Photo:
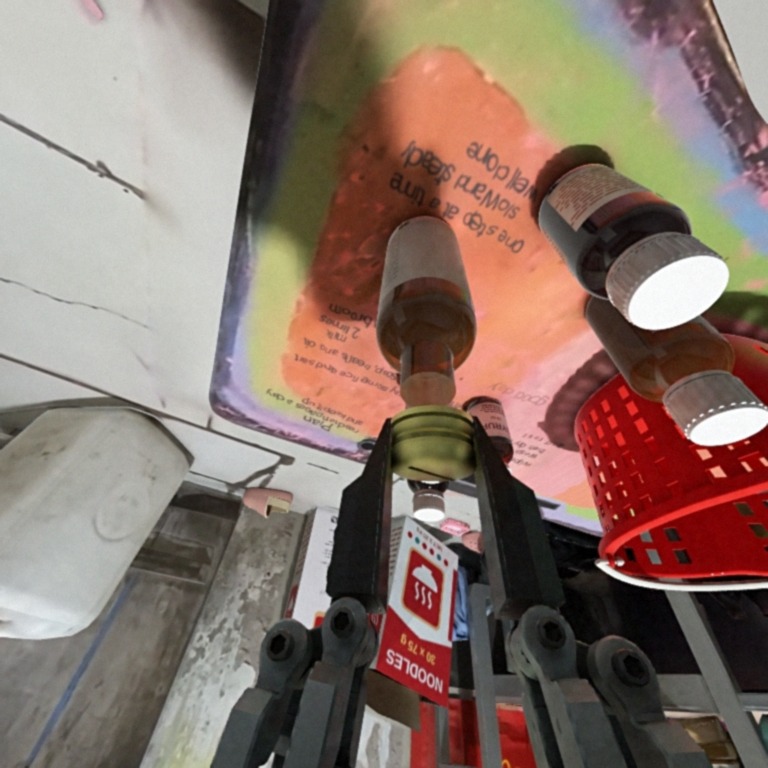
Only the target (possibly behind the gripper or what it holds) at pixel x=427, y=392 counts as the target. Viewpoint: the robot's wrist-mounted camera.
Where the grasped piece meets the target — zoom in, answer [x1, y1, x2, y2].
[330, 330, 510, 510]
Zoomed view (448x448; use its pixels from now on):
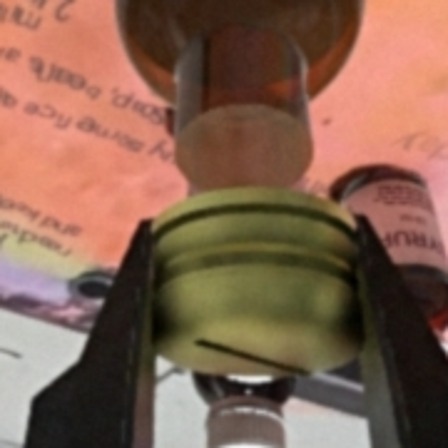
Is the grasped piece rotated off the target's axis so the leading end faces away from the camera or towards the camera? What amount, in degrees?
Towards, 14°
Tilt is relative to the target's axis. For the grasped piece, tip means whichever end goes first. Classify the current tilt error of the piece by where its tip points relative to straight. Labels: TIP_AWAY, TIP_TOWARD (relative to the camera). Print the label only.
TIP_TOWARD
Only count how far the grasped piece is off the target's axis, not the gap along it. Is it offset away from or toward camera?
Away
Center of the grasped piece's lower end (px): (252, 229)
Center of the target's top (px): (243, 154)
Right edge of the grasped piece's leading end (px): (356, 227)
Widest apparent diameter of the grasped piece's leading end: 206 px
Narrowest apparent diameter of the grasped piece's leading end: 84 px
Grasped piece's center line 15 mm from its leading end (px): (255, 328)
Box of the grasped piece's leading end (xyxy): [150, 183, 356, 267]
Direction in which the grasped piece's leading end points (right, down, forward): [0.04, -0.86, 0.51]
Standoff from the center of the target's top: 14.0 mm
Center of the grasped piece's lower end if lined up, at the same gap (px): (246, 223)
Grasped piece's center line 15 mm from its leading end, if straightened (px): (255, 317)
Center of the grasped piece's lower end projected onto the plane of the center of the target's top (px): (248, 160)
